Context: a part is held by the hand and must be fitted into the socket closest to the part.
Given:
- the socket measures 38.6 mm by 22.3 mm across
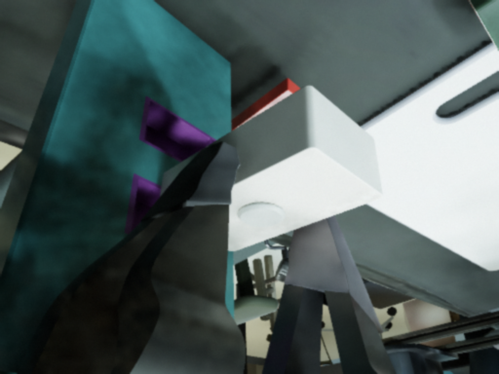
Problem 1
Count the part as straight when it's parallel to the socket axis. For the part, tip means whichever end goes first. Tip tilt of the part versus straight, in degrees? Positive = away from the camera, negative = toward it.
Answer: +5°

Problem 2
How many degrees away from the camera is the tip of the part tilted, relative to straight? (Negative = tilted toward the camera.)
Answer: 5°

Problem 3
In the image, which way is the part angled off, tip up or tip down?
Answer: Tip up

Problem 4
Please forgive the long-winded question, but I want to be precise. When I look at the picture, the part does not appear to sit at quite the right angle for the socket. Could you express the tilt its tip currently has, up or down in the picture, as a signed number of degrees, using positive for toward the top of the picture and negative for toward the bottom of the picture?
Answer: +3°

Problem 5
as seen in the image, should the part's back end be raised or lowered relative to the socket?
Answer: it should be raised.

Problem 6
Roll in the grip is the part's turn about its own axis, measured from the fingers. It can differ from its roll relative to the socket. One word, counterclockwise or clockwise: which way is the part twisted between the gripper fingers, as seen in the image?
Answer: counterclockwise

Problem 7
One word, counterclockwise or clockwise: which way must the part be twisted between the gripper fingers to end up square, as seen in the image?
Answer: clockwise

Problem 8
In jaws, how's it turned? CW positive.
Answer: -7°

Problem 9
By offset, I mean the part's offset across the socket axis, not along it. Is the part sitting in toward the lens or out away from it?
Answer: out

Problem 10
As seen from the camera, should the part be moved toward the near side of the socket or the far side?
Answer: near
